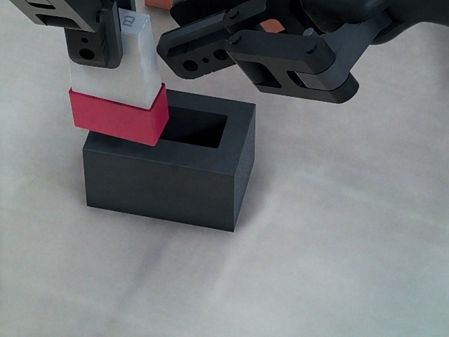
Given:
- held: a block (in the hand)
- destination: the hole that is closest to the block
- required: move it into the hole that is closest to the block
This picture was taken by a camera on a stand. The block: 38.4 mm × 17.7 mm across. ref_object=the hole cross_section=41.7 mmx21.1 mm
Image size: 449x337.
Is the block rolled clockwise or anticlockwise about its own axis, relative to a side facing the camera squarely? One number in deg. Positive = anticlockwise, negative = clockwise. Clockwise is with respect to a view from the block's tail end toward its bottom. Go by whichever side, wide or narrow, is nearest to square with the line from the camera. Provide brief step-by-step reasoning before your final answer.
Across its bottom, its midline runs from (81, 111) to (162, 131)
Square to the camera, that would run from (78, 128) to (165, 115)
So it's rolled about 29° clockwise
Final answer: -29
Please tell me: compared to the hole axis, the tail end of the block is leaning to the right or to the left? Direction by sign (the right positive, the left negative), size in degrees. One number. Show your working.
Bottom at (121, 121)
30 mm back along its center line: (115, 75)
If it were straight, that would be at (119, 73)
The difference has a component of 4.2 px to the left
At about 2.36 px/mm, that's 4.2 / 2.36 = 1.8 mm
Its tail end leans asin(1.8 / 30) = 3° that way, so its bottom points to the right
Final answer: -3
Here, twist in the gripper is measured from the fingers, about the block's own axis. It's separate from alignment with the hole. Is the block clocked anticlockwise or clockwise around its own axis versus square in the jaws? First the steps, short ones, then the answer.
Across its bottom, its midline runs from (81, 111) to (162, 131)
Square in the fingers, that would run from (79, 115) to (164, 127)
So it's rolled about 7° clockwise
Final answer: clockwise
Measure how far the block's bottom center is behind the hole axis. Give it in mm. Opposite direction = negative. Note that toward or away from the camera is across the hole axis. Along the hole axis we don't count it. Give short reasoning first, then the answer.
Bottom at (121, 121), hole at (178, 124)
Gap along the axis ≈ 17.2 mm
Pushed straight in, it lands at (123, 148)
Its miss has a component of 22.2 px toward the viewer
Scale that way ≈ 1.63 px/mm
Offset = 22.2 / 1.63 = 13.6 mm
Final answer: -13.6
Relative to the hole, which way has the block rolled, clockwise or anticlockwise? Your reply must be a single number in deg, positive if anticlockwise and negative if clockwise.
-7
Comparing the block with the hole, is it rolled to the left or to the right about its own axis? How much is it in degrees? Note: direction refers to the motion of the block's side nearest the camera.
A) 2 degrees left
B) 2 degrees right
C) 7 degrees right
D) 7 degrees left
D
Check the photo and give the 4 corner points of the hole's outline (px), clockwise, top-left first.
(139, 100), (228, 115), (218, 148), (127, 133)
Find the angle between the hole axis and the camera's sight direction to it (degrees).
43
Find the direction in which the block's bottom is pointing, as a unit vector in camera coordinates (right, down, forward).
[0.05, 0.64, 0.77]
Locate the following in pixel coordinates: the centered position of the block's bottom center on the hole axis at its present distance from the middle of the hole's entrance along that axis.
(177, 97)
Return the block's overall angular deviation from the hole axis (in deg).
4
